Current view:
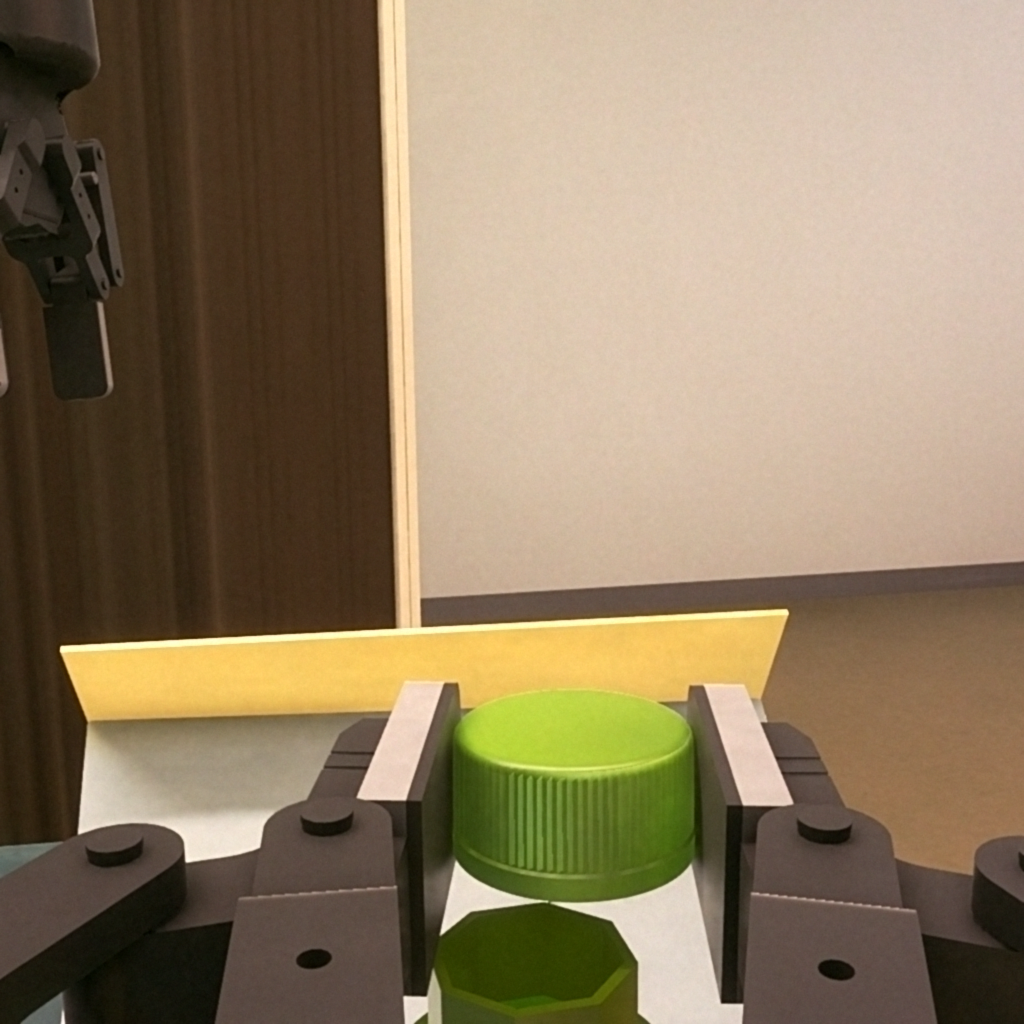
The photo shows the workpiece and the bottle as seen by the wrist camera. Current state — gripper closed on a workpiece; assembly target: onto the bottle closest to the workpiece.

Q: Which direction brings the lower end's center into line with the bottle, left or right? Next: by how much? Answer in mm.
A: left, 5.2 mm
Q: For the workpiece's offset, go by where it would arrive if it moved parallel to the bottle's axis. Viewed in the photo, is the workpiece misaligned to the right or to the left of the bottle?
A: Right
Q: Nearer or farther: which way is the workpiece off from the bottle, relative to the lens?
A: Farther
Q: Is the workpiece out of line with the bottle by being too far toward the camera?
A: No
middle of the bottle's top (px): [531, 954]
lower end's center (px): [573, 844]
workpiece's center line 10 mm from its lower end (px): [572, 769]
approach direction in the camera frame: [0.01, 0.98, 0.18]
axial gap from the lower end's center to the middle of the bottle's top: 7.9 mm
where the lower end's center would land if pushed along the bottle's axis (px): [573, 902]
